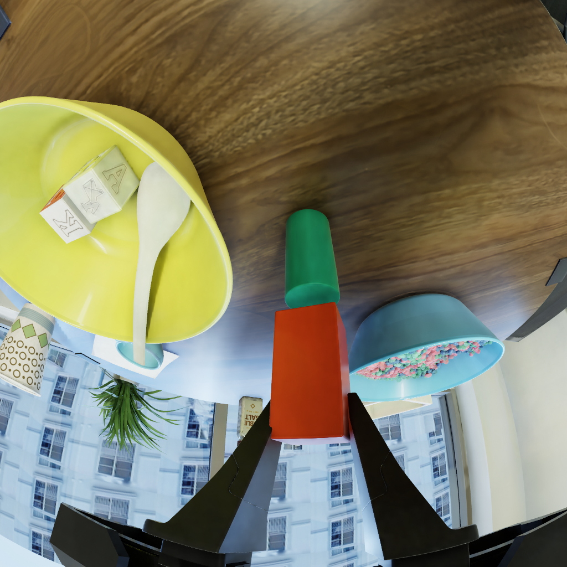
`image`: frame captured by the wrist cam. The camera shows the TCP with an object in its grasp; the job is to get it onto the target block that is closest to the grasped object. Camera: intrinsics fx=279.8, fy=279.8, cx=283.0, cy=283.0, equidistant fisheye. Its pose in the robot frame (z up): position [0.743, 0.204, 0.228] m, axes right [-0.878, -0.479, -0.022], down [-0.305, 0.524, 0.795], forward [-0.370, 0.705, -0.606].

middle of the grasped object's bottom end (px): (312, 320)
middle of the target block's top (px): (312, 300)
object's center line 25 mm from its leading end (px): (313, 367)
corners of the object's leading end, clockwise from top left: (274, 310), (334, 300), (345, 329), (294, 337)
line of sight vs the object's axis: 60.4°
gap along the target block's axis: 10.4 mm
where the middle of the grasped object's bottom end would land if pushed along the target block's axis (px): (311, 303)
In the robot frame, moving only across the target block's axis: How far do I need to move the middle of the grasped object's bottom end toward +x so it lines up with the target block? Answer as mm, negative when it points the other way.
+1.4
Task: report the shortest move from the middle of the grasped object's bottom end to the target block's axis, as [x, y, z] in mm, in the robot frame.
[1.4, -2.9, 0.0]
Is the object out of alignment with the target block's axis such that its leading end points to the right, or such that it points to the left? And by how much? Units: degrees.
0.5° right
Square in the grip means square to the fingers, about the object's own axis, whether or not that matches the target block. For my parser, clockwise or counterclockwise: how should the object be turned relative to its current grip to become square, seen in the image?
clockwise
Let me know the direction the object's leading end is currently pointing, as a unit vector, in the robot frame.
[-0.01, -0.01, -1.00]
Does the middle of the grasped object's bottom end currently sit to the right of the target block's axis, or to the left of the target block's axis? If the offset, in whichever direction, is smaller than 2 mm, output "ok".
ok
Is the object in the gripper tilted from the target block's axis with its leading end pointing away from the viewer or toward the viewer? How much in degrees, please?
0.0°
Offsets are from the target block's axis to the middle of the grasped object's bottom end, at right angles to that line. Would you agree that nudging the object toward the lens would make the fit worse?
No
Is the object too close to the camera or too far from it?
Too far
